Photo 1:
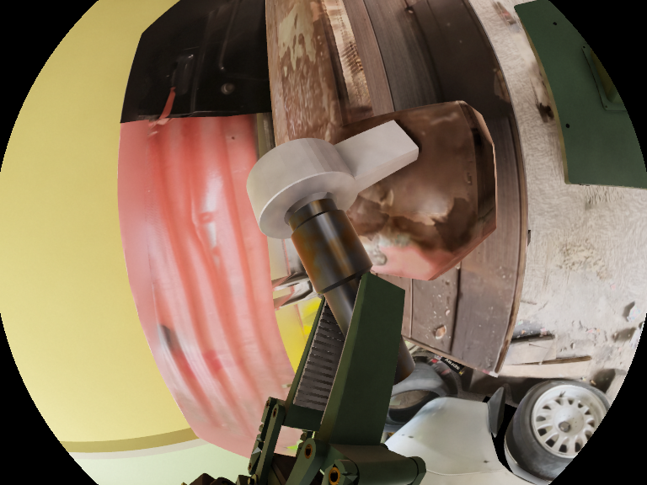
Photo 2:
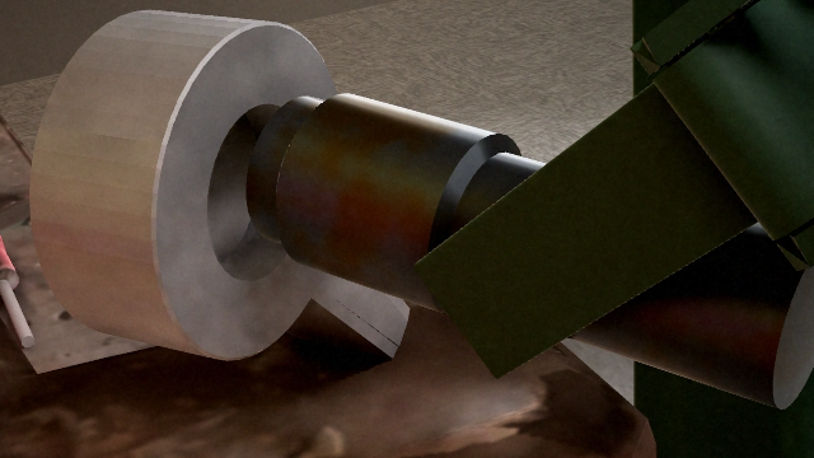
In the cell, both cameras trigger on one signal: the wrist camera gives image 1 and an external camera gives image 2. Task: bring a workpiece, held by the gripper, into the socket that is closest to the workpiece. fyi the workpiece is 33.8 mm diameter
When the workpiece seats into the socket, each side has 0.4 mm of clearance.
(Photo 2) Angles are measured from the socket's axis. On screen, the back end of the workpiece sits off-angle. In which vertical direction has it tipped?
Down
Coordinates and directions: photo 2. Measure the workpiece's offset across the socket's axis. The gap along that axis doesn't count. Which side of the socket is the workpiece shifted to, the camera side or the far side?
The far side, 3 mm.
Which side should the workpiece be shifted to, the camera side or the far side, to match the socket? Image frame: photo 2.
The camera side, 3 mm.
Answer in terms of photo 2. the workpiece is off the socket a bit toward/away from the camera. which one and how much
away, 3 mm
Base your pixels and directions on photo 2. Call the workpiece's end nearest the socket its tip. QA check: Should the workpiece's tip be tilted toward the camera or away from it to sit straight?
The tip should be tilted 3° toward the camera.
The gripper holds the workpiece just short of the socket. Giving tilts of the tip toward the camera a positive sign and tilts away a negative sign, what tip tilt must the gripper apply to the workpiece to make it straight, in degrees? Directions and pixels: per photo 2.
+3°
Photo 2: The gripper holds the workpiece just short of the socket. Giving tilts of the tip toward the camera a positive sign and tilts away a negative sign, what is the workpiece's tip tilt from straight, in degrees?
-3°
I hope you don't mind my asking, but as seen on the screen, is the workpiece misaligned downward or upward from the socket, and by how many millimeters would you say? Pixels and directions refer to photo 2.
Upward, 6 mm
